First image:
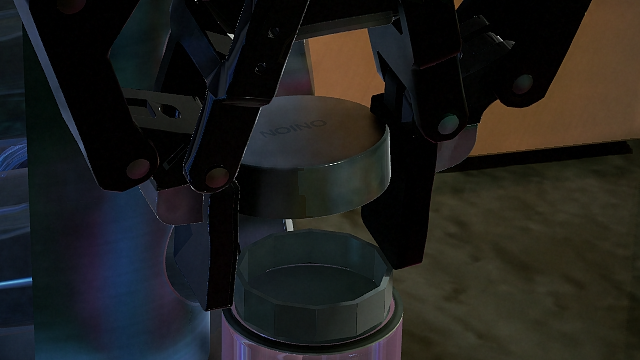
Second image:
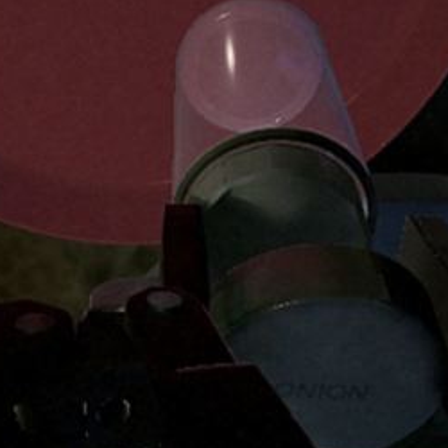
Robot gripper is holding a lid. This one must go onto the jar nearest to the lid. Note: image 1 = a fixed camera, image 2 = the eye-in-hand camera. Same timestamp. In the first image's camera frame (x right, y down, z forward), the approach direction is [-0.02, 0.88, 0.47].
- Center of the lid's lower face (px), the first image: (296, 180)
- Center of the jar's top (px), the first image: (313, 267)
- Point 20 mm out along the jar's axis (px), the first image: (315, 192)
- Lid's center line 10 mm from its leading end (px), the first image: (294, 140)
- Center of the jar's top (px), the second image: (277, 247)
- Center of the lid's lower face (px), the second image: (309, 333)
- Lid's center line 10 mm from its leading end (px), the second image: (317, 377)
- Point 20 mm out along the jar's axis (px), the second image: (287, 313)
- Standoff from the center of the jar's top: 23.1 mm
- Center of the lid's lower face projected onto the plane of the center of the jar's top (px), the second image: (295, 256)
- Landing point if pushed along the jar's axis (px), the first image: (295, 266)
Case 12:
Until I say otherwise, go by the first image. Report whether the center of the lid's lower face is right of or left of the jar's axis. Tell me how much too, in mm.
Left, 4.3 mm
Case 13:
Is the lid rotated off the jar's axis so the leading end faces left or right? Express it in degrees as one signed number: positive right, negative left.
4
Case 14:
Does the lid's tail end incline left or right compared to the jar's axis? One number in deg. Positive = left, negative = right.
4
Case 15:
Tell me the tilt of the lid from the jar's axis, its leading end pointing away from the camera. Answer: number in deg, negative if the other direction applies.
-4
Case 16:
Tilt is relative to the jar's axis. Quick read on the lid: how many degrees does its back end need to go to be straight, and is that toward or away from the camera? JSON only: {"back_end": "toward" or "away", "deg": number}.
{"back_end": "toward", "deg": 4}
